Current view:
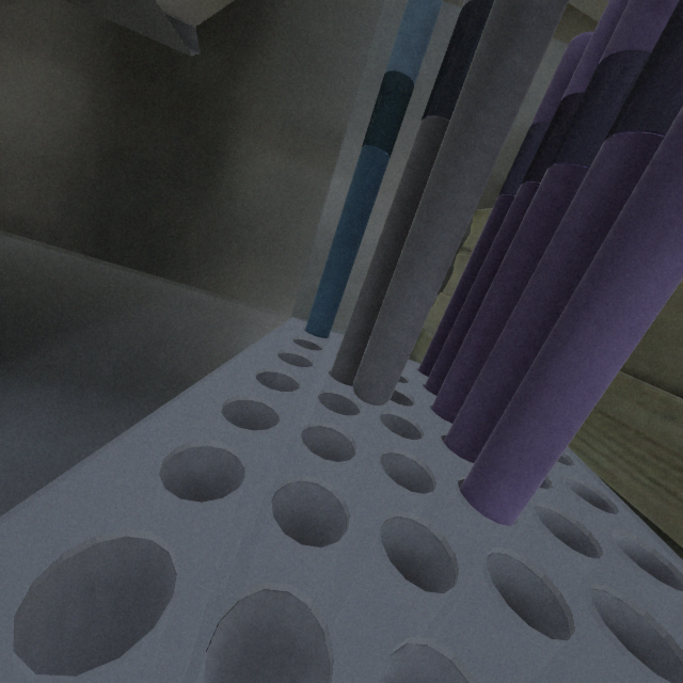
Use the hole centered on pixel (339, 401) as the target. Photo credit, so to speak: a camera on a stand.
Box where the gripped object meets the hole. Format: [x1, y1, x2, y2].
[240, 290, 430, 480]
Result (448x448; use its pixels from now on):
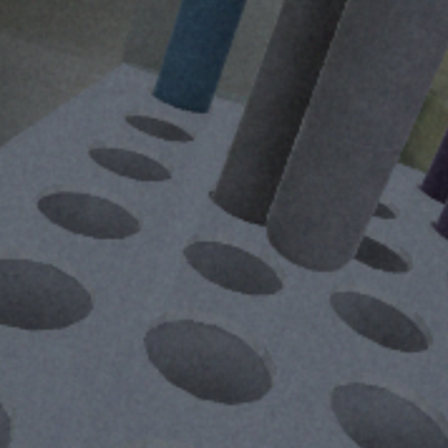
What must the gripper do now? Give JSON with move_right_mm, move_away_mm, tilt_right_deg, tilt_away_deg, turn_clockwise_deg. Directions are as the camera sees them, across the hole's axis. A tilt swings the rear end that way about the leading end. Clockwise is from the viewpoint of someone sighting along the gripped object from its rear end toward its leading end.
{"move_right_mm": -5.4, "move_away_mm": -3.3, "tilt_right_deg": 0, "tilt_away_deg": 8, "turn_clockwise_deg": 0}
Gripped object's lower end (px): [305, 247]
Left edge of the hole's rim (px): [184, 241]
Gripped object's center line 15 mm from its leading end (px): [364, 103]
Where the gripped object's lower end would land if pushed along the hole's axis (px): [296, 269]
